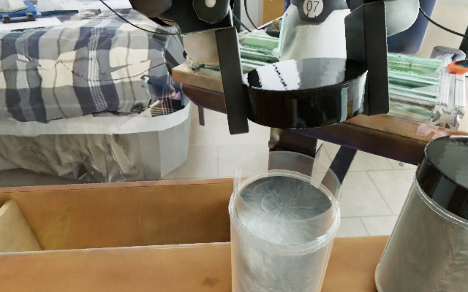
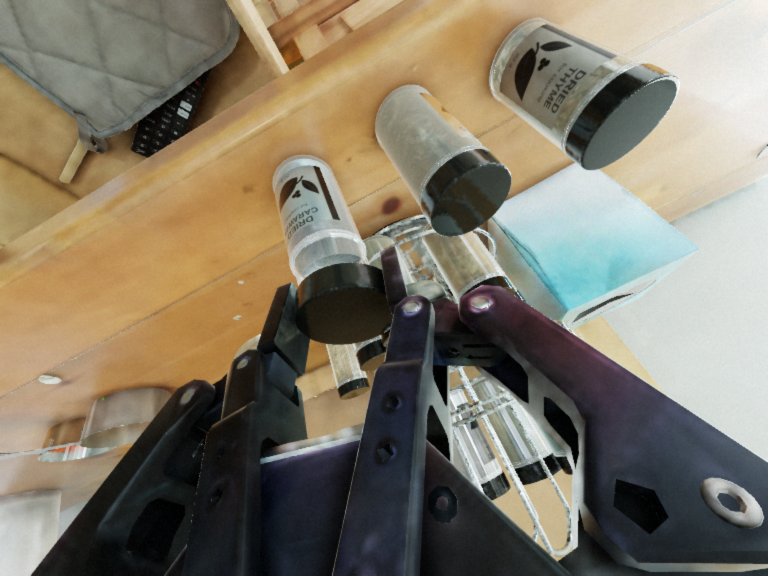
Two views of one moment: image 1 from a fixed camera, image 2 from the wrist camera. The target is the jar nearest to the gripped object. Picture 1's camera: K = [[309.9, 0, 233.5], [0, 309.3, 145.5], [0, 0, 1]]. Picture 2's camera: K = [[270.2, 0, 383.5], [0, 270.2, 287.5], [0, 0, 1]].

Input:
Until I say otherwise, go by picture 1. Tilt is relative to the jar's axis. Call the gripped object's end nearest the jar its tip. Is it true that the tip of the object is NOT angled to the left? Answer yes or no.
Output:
yes
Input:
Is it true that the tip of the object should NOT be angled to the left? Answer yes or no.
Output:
no
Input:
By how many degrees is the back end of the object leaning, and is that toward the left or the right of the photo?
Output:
9°, toward the left.
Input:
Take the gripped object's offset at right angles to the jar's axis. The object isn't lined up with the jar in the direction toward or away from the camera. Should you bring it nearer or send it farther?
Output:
Nearer
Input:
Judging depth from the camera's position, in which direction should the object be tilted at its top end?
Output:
Toward the camera's position
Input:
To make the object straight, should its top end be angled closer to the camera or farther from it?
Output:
It should be angled closer to the camera.
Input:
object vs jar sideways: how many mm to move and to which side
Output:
2.6 mm, left
